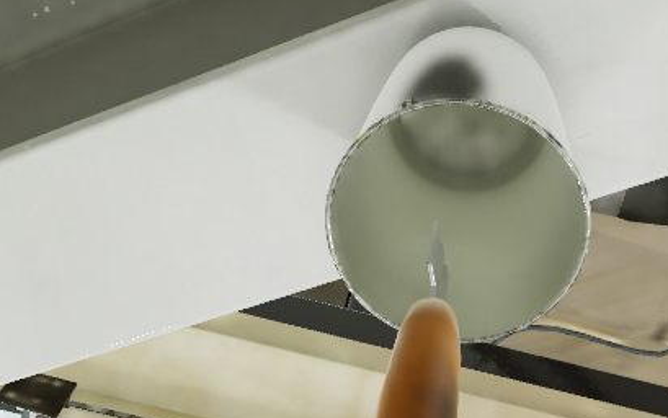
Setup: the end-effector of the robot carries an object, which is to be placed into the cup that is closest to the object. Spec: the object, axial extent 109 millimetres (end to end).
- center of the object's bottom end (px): [441, 248]
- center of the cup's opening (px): [457, 230]
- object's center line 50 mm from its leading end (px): [424, 351]
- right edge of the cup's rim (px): [583, 244]
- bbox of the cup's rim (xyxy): [330, 106, 585, 338]
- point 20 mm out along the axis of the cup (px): [453, 266]
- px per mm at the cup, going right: 4.0
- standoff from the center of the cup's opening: 1 mm
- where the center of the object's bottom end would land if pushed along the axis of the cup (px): [442, 246]
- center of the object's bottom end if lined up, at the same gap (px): [456, 232]
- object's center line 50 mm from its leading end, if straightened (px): [428, 353]
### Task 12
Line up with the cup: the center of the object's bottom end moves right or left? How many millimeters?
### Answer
right, 3 mm
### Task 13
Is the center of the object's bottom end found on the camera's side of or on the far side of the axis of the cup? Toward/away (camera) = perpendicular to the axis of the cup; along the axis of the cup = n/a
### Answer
far side
